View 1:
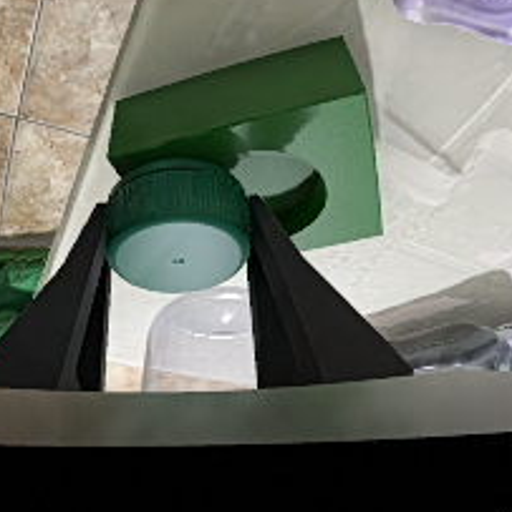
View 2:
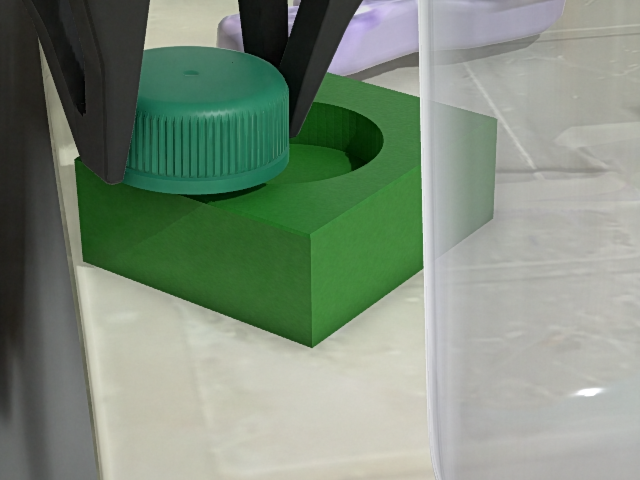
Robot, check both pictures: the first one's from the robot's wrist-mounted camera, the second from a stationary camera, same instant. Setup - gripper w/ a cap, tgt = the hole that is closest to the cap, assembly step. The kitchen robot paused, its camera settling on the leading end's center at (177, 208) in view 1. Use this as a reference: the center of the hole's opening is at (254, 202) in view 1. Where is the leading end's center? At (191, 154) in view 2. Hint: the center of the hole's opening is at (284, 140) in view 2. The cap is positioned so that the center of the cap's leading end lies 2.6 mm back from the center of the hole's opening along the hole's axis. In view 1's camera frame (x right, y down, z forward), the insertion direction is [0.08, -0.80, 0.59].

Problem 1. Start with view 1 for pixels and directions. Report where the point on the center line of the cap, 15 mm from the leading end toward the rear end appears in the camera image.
(179, 249)
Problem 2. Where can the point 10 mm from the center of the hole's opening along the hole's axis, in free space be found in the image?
(257, 228)
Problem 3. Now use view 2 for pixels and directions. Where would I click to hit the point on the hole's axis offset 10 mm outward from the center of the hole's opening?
(283, 99)
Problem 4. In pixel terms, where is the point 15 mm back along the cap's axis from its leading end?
(192, 90)
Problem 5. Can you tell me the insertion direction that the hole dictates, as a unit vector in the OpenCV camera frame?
[0.01, 0.88, 0.47]
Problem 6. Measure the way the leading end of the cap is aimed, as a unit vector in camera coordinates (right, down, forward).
[-0.04, 0.90, 0.43]
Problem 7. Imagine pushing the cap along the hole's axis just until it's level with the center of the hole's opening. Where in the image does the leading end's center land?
(192, 165)
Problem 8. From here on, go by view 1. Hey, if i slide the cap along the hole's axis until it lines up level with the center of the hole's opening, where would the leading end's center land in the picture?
(177, 202)
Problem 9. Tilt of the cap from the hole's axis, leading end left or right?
Left
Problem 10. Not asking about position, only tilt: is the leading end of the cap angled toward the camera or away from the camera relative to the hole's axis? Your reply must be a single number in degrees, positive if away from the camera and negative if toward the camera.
0
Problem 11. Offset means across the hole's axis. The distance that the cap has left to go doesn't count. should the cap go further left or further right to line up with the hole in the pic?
further right
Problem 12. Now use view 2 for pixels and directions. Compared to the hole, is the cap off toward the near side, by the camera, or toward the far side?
Toward the near side, 11.9 mm.
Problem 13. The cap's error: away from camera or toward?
Toward the camera.
